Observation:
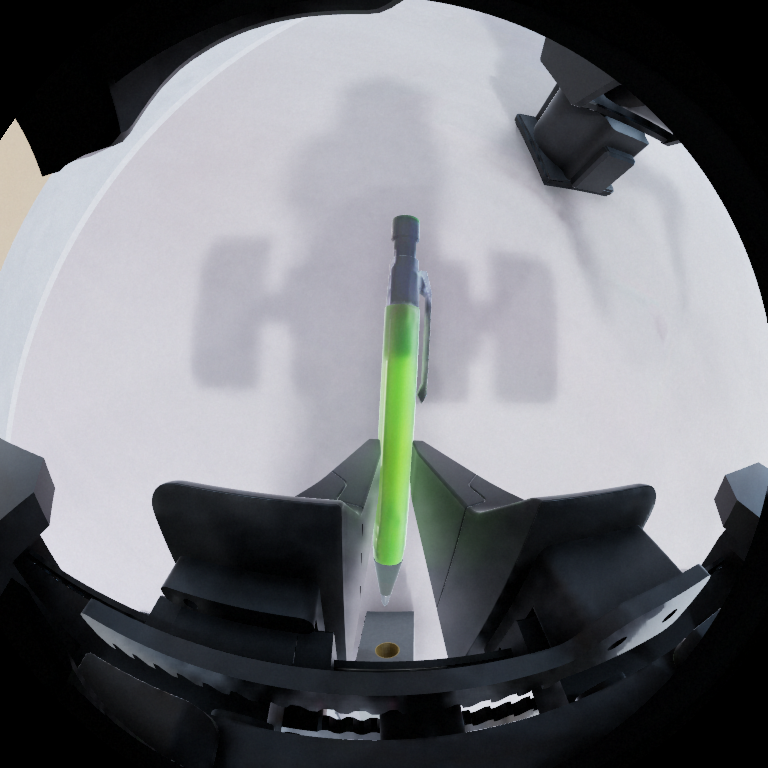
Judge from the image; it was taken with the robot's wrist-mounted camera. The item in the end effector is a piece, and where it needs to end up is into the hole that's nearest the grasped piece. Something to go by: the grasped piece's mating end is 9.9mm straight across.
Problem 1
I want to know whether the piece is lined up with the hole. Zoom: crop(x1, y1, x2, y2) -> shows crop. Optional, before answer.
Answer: crop(280, 530, 430, 680)
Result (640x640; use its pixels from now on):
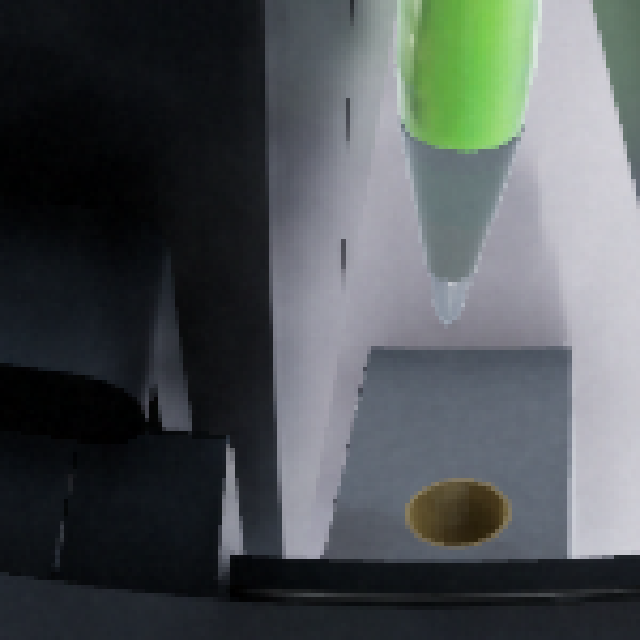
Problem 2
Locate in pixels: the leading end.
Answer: x=446, y=326
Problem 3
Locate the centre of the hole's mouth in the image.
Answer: x=457, y=512
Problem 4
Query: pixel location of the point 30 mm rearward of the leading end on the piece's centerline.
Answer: x=464, y=84
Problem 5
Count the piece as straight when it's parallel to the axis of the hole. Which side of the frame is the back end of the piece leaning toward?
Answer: Right
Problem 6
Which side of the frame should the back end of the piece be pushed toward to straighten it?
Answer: Left
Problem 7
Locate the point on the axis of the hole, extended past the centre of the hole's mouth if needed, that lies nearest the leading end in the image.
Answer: x=439, y=312
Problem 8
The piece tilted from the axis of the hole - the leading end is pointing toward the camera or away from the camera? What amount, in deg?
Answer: away, 2°
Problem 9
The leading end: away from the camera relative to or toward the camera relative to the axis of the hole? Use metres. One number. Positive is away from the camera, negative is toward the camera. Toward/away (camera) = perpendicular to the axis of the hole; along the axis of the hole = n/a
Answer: -0.0026
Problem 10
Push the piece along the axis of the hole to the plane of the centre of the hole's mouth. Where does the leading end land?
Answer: x=464, y=527
